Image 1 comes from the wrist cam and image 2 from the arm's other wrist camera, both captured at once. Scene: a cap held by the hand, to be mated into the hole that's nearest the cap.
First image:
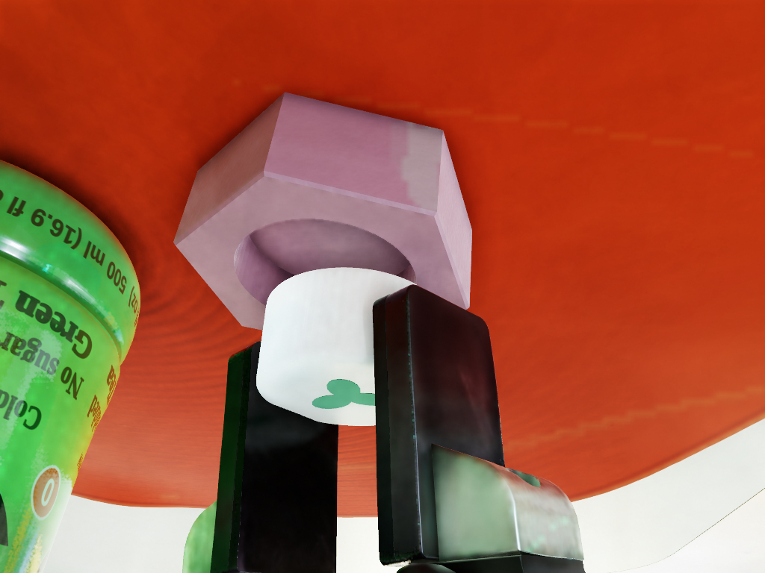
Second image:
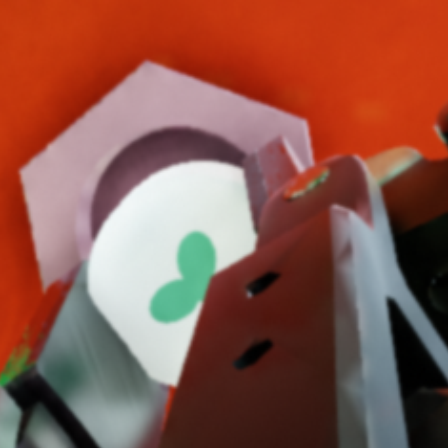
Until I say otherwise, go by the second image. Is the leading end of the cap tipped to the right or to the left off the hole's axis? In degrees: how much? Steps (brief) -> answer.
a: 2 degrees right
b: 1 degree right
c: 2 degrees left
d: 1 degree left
Leading end at (205, 259)
10 mm back along its center line: (200, 274)
If it were straight, that would be at (197, 269)
The difference has a component of 2.9 px to the right
At about 6.98 px/mm, that's 2.9 / 6.98 = 0.4 mm
Its rear end leans asin(0.4 / 10) = 2° that way, so its leading end points to the left
=> c
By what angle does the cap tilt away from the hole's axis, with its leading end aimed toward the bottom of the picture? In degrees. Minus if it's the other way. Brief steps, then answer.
Leading end at (205, 259)
10 mm back along its center line: (200, 274)
If it were straight, that would be at (197, 269)
The difference has a component of 5.7 px toward the bottom of the picture
At about 6.96 px/mm, that's 5.7 / 6.96 = 0.8 mm
Its rear end leans asin(0.8 / 10) = 5° that way, so its leading end points toward the top of the picture
=> -5
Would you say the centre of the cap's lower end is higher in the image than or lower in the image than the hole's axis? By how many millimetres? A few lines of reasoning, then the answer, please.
Leading end at (205, 259), hole at (176, 228)
Gap along the axis ≈ 3.8 mm
Pushed straight in, it lands at (208, 255)
Its miss has a component of 26.8 px toward the bottom of the picture
Scale that way ≈ 6.32 px/mm
Offset = 26.8 / 6.32 = 4.2 mm
=> 4.2 mm lower
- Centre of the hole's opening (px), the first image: (325, 278)
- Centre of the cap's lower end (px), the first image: (354, 310)
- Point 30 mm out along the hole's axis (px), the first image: (296, 439)
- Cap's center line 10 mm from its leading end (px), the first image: (350, 362)
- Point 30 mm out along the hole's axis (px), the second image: (141, 255)
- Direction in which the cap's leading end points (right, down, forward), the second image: [-0.01, -0.18, 0.98]
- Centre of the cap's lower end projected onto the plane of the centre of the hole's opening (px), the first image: (356, 292)
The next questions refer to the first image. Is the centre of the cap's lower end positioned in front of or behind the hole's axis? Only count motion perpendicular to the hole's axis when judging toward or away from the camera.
Behind
